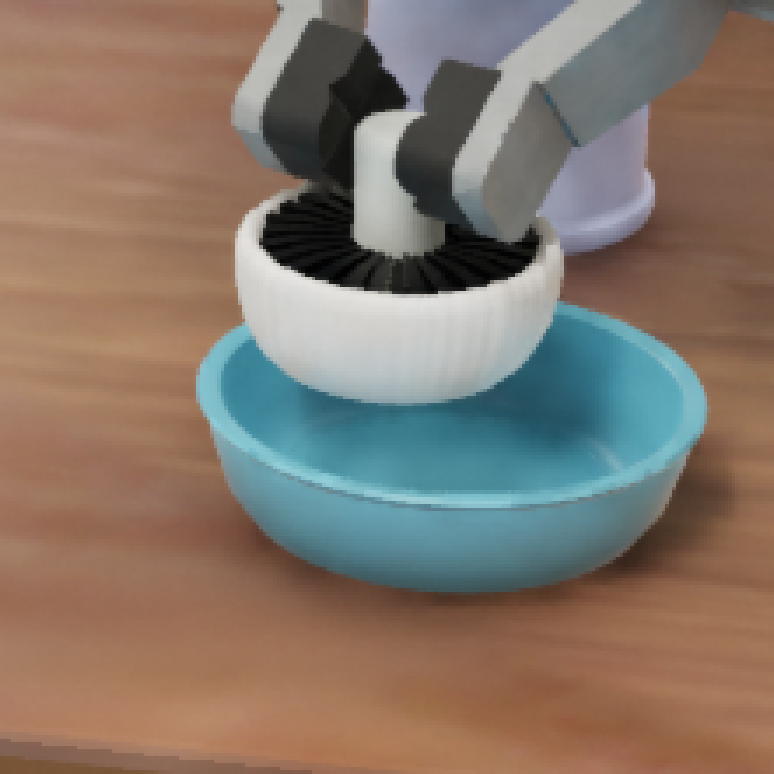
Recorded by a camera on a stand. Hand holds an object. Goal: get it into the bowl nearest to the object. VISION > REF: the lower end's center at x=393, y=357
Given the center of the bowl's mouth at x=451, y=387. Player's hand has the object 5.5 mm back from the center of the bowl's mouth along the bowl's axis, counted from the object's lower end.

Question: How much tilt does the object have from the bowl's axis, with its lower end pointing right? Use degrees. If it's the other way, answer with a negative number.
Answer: 0
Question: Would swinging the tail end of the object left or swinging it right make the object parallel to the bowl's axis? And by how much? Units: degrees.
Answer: 0°
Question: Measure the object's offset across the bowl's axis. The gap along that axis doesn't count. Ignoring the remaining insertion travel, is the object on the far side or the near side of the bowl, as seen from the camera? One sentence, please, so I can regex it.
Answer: It is on the near side.
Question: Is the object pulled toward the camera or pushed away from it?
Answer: pulled
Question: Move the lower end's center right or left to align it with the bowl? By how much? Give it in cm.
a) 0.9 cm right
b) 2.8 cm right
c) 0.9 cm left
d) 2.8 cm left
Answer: a
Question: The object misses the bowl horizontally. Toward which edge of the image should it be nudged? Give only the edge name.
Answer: right
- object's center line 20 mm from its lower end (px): x=399, y=227
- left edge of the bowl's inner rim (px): x=217, y=374
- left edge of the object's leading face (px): x=266, y=350
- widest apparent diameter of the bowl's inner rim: 469 px
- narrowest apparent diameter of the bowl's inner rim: 195 px
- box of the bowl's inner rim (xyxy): [218, 293, 686, 490]
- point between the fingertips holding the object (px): x=365, y=191
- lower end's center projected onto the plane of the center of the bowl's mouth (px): x=391, y=392
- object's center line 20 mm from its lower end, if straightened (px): x=399, y=226
